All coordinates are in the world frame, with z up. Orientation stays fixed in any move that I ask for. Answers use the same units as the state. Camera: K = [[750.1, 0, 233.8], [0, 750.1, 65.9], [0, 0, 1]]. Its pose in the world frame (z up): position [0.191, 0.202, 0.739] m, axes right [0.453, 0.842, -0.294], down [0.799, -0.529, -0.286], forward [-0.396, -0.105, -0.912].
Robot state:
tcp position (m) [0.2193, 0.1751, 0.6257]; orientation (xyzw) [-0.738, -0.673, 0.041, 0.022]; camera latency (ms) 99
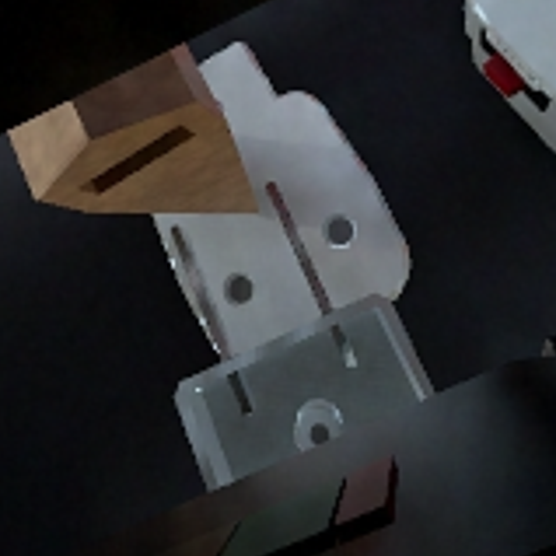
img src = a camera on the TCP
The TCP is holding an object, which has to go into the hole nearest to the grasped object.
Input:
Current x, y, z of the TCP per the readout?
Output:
[0.2193, 0.1751, 0.6257]
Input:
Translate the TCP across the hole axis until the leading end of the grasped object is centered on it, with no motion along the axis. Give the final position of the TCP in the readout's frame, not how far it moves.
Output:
[0.2193, 0.1697, 0.6325]
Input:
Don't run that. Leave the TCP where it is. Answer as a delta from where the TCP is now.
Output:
[0.0000, 0.0000, 0.0000]
